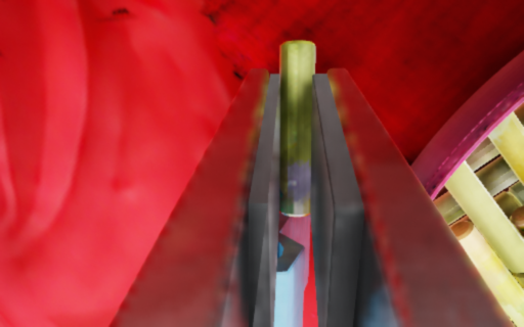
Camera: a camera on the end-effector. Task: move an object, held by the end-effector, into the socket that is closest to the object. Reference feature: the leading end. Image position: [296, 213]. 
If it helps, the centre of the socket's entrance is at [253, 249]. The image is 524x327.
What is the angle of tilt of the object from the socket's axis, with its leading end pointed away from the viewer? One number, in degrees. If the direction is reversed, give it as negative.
-9
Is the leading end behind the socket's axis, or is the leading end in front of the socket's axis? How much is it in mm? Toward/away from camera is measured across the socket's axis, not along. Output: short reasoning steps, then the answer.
Leading end at [296, 213], socket at [253, 249]
Gap along the axis ≈ 5.5 mm
Pushed straight in, it lands at [295, 235]
Its miss has a component of 14.1 px away from the viewer
Scale that way ≈ 2.14 px/mm
Offset = 14.1 / 2.14 = 6.6 mm
Answer: behind, 6.6 mm
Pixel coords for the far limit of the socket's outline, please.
[254, 235]
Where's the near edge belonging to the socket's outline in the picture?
[251, 265]
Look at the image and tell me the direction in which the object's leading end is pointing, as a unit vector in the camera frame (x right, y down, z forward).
[0.00, 0.99, 0.13]
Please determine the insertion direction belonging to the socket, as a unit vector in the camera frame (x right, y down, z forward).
[0.00, 0.96, 0.29]
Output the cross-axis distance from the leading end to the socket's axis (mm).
11.3 mm
